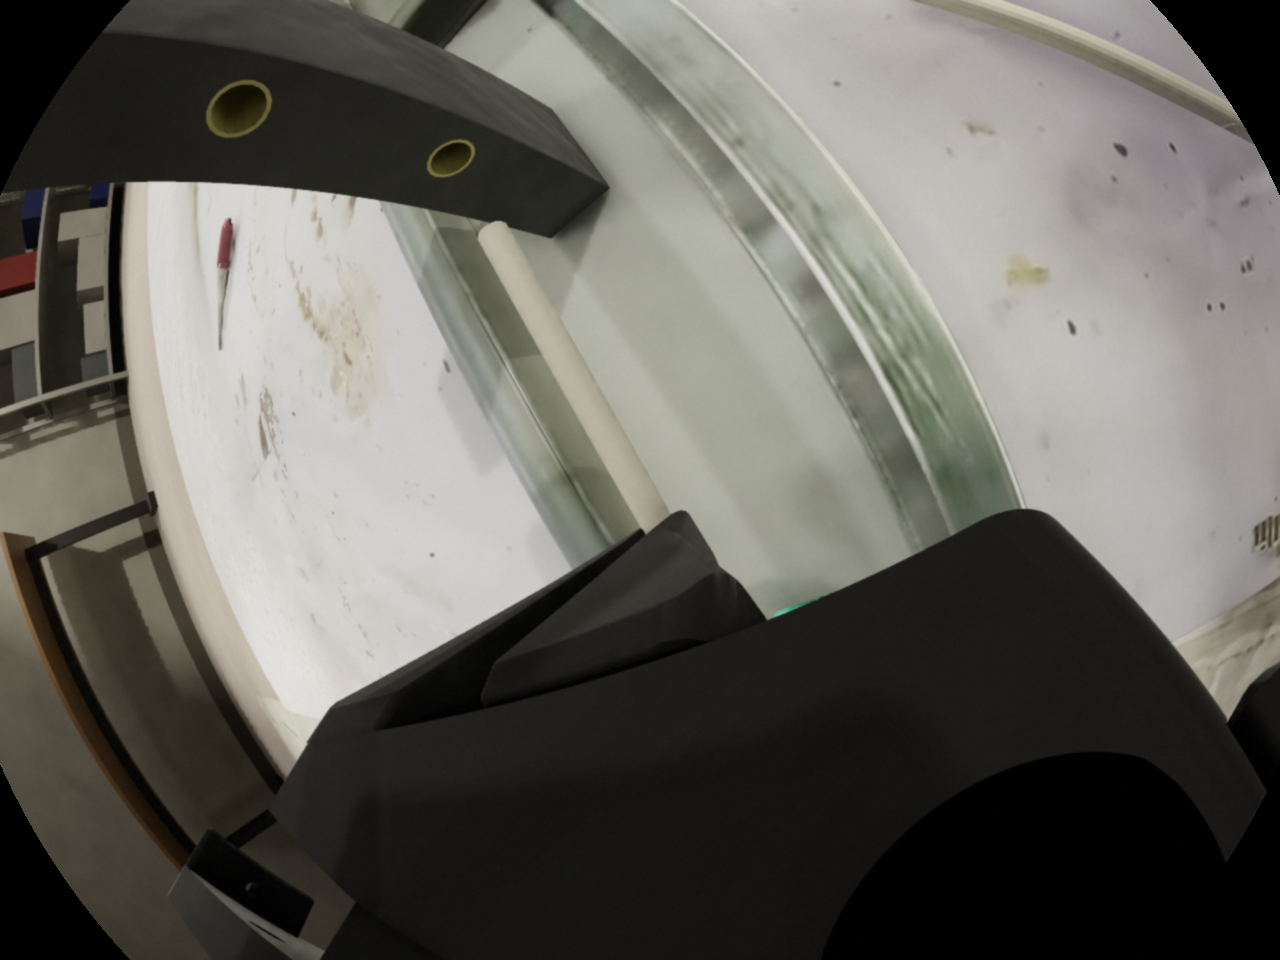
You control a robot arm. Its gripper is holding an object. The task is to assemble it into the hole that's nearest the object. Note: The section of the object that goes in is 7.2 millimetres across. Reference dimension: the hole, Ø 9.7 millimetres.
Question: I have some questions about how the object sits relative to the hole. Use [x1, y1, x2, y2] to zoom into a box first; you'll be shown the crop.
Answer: [350, 110, 560, 320]
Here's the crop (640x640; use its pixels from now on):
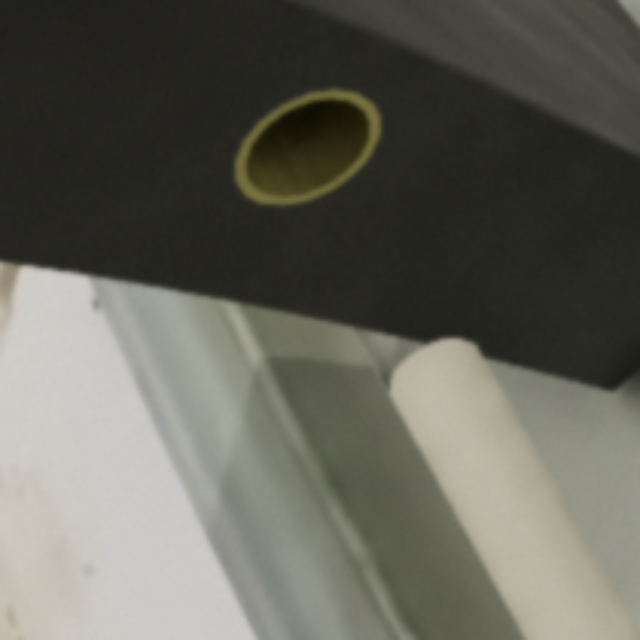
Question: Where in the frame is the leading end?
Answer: [430, 364]
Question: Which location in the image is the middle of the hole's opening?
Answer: [308, 148]
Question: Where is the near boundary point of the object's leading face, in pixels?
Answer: [419, 346]
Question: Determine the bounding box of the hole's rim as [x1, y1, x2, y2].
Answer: [246, 99, 369, 196]
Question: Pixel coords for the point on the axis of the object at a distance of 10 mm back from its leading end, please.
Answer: [489, 470]
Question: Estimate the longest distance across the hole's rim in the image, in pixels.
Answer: 133
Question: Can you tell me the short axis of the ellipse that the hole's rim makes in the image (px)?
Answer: 83
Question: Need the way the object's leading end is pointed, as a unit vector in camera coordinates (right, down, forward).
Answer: [-0.49, -0.86, -0.15]
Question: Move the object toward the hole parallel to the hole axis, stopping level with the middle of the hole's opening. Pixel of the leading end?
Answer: [344, 211]
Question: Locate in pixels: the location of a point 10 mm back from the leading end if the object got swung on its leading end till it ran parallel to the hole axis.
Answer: [486, 464]
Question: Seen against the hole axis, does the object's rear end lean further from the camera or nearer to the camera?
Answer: further
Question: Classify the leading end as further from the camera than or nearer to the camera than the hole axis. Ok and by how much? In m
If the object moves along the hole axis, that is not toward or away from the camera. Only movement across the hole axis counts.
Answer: 0.0088 m further
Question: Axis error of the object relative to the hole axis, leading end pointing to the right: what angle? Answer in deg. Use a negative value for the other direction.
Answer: 0
